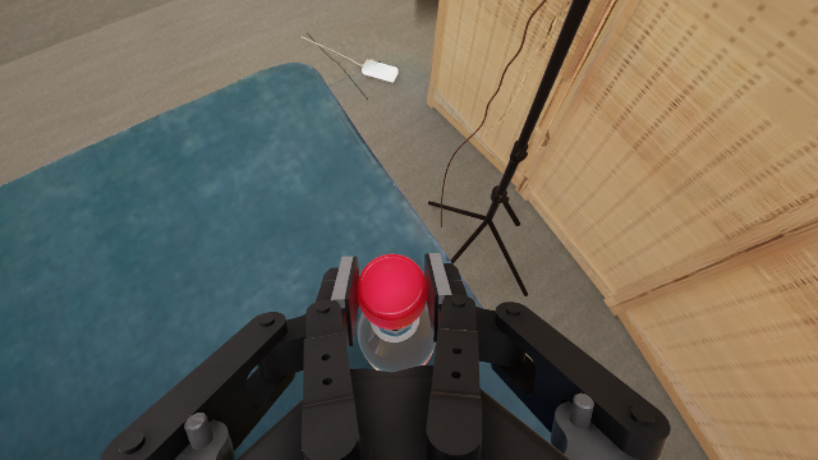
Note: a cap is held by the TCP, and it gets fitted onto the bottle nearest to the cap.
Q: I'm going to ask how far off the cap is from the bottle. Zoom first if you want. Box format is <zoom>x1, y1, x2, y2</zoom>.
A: <zoom>320, 240, 460, 380</zoom>
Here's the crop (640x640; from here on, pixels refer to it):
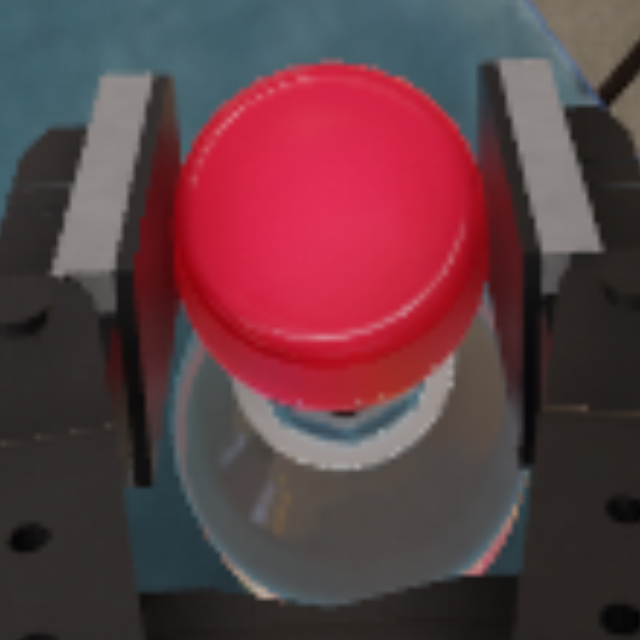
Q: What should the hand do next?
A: Shift the cap 0.0014 m to the left and 0.0035 m toward the top of the picture. Then slide it straight on.
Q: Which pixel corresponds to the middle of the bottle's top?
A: (338, 326)
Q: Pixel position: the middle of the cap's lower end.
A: (332, 253)
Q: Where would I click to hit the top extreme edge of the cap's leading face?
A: (335, 106)
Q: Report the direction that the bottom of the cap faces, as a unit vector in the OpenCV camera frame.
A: [-0.02, 0.42, 0.91]
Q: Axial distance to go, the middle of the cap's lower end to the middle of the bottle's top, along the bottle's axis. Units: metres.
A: Unclear from nearly end-on: probably 0.0430 to 0.0680 m. A side view would help.
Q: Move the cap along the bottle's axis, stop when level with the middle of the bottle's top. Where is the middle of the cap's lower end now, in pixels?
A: (348, 354)
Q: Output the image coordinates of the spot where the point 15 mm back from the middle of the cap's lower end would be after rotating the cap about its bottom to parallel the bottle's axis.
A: (326, 215)
